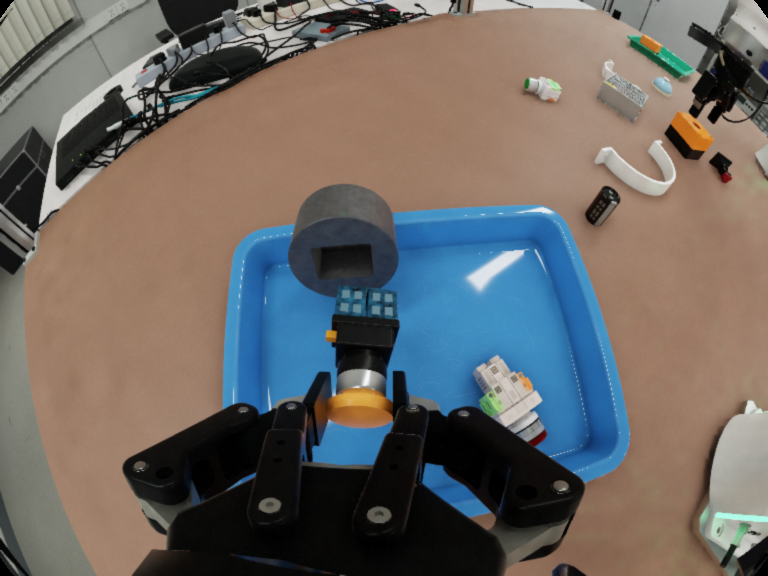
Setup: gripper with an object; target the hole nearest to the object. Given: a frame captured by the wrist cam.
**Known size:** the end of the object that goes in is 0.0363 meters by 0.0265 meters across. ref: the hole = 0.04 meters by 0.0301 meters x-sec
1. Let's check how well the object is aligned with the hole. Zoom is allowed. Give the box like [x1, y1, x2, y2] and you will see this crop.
[180, 200, 500, 520]
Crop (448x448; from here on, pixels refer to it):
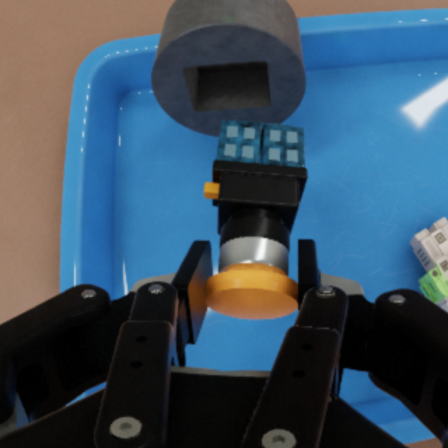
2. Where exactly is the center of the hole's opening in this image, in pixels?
(228, 87)
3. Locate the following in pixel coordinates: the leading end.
(260, 134)
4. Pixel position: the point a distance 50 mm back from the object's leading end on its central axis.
(255, 234)
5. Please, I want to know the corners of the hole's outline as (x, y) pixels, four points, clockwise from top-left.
(182, 67), (266, 60), (271, 106), (193, 112)
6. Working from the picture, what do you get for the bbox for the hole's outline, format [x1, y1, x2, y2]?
[182, 60, 271, 112]
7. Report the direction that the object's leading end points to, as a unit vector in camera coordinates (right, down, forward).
[0.01, -0.74, 0.67]
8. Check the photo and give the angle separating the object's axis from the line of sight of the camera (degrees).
49°
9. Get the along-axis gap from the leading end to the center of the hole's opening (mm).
30 mm
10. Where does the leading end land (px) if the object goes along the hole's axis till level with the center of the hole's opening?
(259, 87)
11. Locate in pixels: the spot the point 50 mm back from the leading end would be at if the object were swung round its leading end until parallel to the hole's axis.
(263, 234)
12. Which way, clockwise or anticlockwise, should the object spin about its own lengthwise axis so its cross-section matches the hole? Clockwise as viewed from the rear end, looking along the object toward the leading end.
Anticlockwise
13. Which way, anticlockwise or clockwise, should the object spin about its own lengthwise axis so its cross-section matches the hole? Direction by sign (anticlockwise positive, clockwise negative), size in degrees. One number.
10
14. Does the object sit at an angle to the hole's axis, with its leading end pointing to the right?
Yes
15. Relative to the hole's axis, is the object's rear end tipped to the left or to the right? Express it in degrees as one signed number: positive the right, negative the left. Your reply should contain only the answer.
-4
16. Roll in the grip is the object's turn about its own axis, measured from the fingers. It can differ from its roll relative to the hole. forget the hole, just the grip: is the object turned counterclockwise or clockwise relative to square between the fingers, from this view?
clockwise
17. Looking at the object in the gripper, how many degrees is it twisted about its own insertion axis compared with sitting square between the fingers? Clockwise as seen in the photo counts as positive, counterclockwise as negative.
9°
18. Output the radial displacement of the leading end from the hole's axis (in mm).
15 mm
